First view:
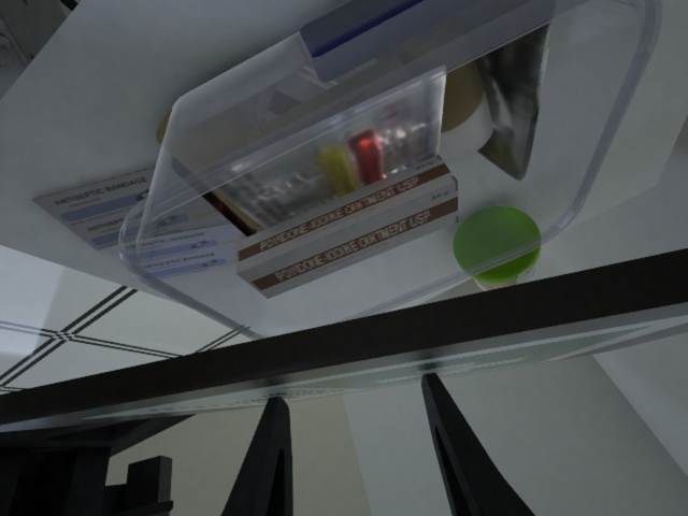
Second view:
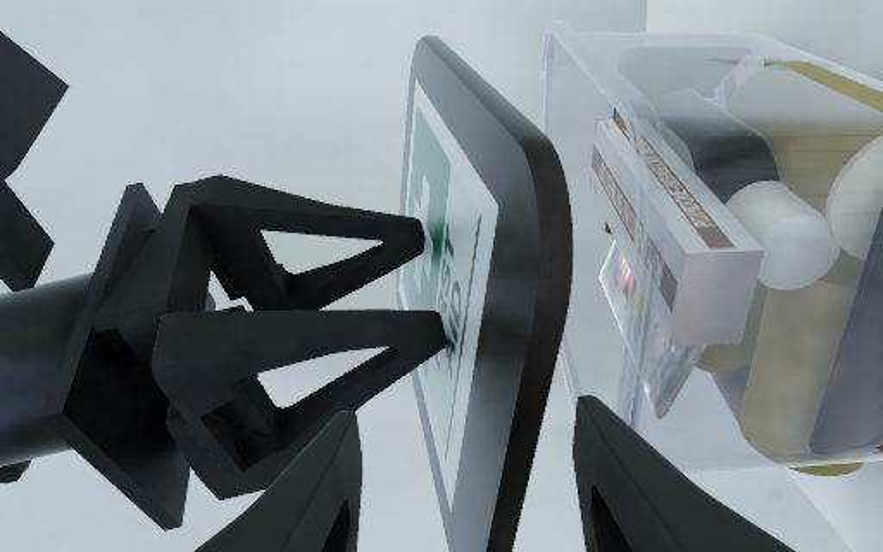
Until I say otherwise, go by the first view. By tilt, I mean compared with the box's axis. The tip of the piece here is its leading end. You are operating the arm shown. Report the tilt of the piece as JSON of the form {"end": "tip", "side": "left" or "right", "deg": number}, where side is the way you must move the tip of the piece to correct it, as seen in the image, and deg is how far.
{"end": "tip", "side": "left", "deg": 10}
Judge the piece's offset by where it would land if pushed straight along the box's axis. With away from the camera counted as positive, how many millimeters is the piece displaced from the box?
1.1 mm
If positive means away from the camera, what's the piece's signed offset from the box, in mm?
+1.1 mm
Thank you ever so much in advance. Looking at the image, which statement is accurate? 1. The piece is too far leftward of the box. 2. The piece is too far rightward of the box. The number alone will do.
1
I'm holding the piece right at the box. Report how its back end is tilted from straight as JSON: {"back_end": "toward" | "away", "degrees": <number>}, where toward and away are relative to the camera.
{"back_end": "away", "degrees": 9}
